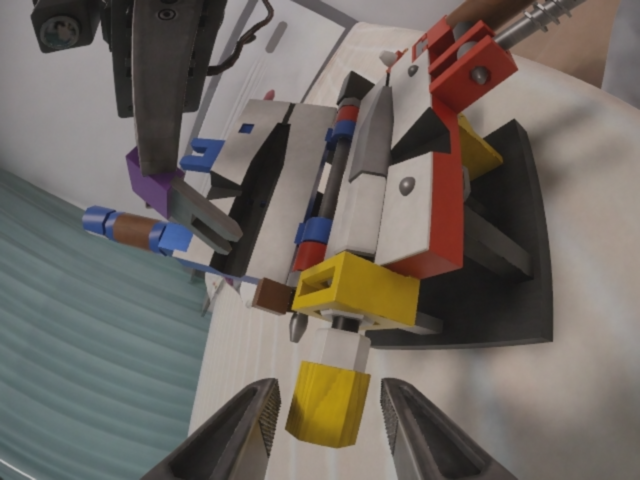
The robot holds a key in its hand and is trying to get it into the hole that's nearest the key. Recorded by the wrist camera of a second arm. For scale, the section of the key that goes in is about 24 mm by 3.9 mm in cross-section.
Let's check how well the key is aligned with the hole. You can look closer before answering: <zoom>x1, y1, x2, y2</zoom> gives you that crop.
<zoom>80, 110, 400, 430</zoom>
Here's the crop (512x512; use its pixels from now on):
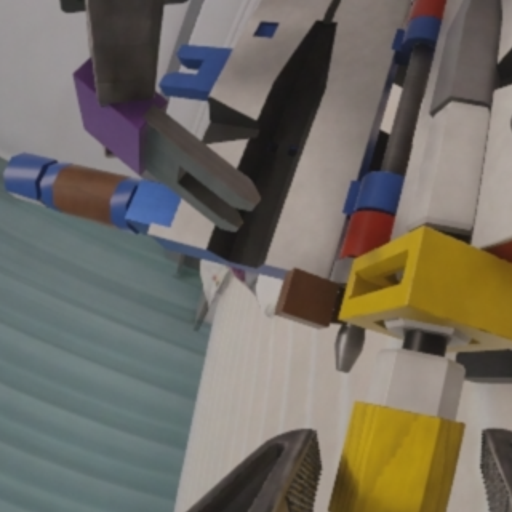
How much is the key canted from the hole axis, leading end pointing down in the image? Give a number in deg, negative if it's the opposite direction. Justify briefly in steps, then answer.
Leading end at (247, 217)
30 mm back along its center line: (133, 126)
If it were straight, that would be at (110, 160)
The difference has a component of 40.6 px up in the image
At about 5.06 px/mm, that's 40.6 / 5.06 = 8.0 mm
Its tail end leans asin(8.0 / 30) = 15° that way, so its leading end points down in the image
Final answer: +15
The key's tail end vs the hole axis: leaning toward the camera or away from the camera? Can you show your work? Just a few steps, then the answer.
If it were straight, the key would be seen about 86° from end-on
It's seen about 90° from end-on
Its tail end leans 90 - 86 = 4° away from the camera, so its leading end points toward the camera
Final answer: Away
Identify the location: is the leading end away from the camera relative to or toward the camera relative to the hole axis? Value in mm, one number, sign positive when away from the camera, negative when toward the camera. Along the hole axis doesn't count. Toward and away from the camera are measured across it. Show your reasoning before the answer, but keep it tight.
Leading end at (247, 217), hole at (375, 276)
Gap along the axis ≈ 27.5 mm
Pushed straight in, it lands at (368, 264)
Its miss has a component of 10.8 px away from the camera
Scale that way ≈ 1.7 px/mm
Offset = 10.8 / 1.7 = 6.4 mm
Final answer: +6.4
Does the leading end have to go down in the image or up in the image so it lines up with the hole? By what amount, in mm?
1.9 mm down
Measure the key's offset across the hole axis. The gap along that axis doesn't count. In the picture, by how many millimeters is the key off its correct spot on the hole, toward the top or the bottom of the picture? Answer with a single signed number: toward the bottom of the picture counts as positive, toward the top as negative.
-1.9 mm
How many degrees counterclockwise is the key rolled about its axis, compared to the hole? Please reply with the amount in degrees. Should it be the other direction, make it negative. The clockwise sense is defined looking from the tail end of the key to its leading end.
0
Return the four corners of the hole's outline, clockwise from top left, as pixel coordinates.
(355, 272), (408, 249), (401, 282), (348, 298)
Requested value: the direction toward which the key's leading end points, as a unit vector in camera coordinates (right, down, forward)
[0.77, 0.60, 0.21]
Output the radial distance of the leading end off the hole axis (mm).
6.6
